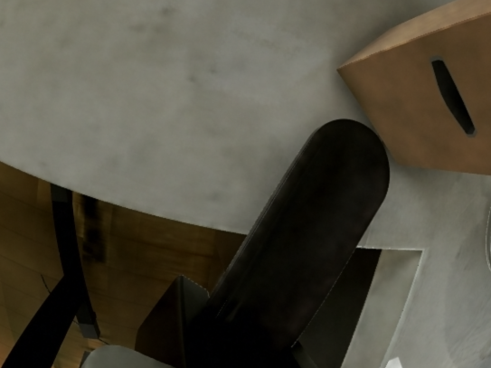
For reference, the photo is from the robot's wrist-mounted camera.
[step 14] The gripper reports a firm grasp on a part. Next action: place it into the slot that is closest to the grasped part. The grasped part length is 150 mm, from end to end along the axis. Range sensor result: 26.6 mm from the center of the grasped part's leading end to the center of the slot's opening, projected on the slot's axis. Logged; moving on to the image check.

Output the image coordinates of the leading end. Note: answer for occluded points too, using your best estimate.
[371, 133]

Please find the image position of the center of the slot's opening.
[452, 99]

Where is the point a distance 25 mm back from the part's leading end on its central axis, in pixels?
[318, 221]

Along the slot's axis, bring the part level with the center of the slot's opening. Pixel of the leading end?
[425, 77]

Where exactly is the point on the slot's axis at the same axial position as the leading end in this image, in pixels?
[403, 161]

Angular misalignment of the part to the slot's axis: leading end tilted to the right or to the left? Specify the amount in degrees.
12° left

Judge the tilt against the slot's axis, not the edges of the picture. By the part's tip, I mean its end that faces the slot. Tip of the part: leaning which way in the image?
Left
